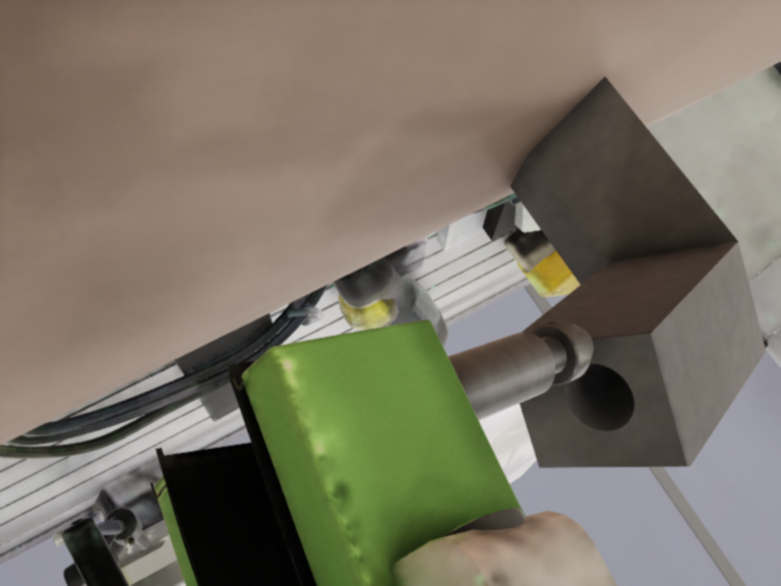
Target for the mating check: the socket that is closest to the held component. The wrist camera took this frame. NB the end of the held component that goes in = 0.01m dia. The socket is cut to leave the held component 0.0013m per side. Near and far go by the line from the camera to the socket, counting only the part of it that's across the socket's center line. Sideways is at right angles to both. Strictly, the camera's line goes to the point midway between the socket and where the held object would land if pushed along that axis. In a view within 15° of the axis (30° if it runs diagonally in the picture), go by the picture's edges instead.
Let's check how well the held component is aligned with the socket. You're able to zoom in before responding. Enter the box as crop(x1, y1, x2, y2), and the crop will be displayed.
crop(360, 120, 750, 510)
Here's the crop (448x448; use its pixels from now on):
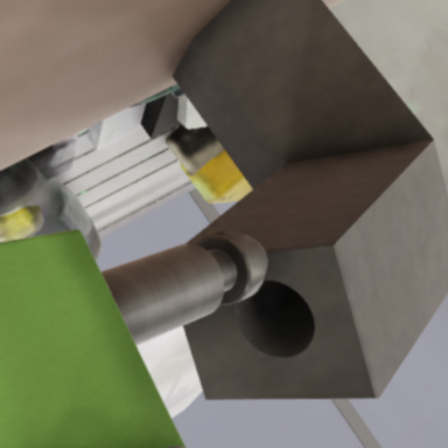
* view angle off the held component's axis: 35.6°
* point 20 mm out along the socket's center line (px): (216, 381)
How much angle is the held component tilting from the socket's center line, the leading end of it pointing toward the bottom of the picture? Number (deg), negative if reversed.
12.3
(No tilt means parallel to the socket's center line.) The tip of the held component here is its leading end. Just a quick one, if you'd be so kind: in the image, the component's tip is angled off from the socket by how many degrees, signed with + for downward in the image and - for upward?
+12.3°
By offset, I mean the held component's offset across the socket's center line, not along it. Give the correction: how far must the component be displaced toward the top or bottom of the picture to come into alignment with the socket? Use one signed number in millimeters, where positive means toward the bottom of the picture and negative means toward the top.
+8.6 mm
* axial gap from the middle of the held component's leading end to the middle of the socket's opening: 4.8 mm
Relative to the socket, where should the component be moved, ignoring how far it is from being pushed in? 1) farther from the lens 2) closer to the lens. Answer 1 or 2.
1
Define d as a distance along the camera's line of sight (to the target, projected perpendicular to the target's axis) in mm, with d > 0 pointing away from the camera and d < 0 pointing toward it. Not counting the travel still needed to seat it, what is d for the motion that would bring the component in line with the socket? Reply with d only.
8.0
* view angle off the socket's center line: 34.9°
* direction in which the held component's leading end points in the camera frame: [0.70, -0.17, 0.70]
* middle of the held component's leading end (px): (249, 258)
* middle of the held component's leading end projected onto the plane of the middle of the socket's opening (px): (263, 246)
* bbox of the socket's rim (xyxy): [235, 280, 314, 357]
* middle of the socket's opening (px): (273, 319)
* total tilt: 12.3°
